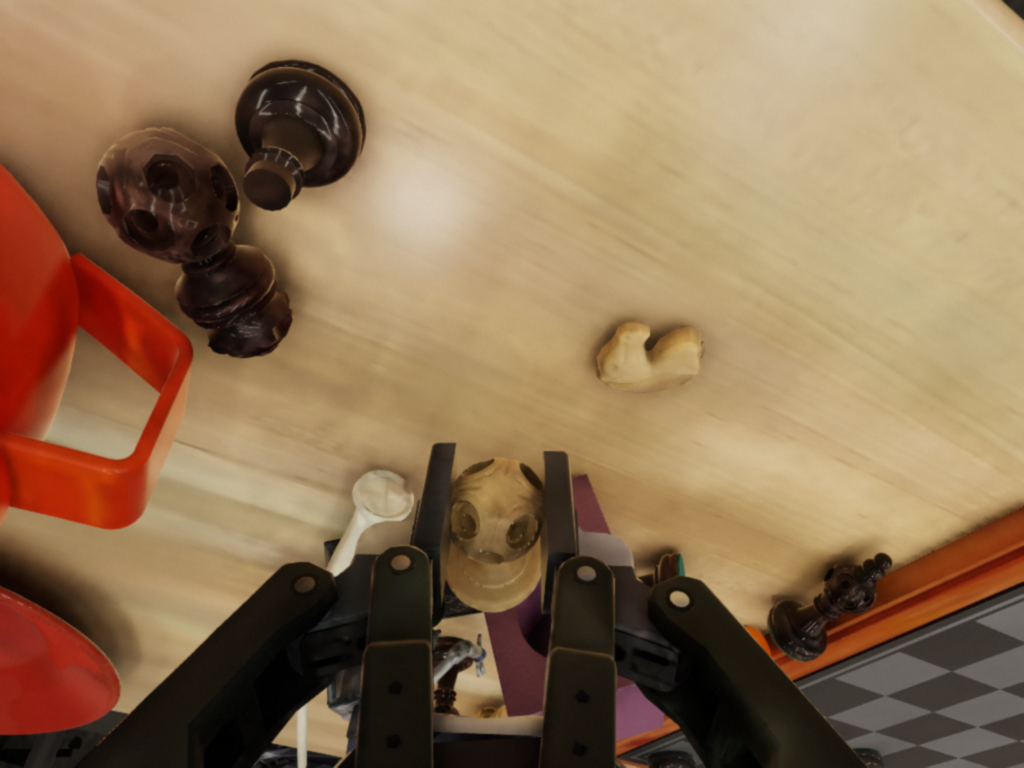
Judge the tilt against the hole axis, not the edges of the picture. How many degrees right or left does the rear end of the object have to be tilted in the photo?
7° left.
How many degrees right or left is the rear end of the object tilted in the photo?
7° right.
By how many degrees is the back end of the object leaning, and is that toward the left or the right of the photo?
7°, toward the right.
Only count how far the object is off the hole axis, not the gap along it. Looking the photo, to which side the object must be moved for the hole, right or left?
Right
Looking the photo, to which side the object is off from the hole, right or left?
Left
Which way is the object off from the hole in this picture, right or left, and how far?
Left, 21 mm
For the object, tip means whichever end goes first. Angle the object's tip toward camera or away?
toward
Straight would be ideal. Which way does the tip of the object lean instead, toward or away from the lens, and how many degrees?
Away from the lens, 14°
